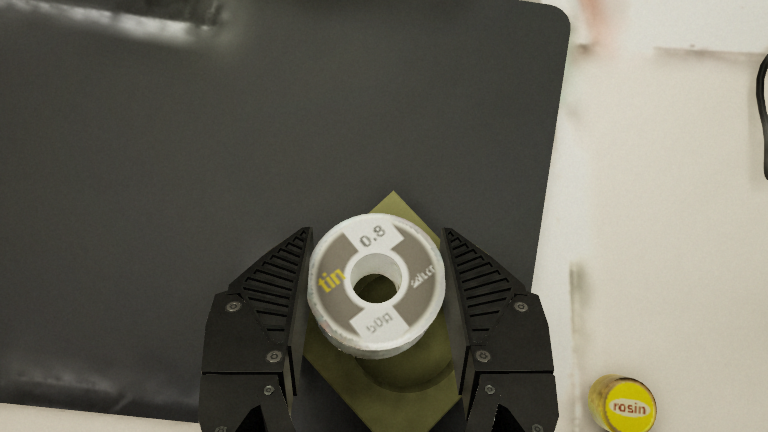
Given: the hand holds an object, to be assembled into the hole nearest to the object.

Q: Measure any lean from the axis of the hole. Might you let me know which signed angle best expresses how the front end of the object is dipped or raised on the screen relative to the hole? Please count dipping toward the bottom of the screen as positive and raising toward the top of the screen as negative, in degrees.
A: +13°
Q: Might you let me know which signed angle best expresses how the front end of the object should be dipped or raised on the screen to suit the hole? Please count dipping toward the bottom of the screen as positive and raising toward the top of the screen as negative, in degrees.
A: -13°
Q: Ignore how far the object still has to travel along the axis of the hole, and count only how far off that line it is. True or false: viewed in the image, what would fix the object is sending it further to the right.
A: True
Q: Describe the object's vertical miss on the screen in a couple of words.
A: Too far up
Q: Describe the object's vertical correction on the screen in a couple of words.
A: Move it down
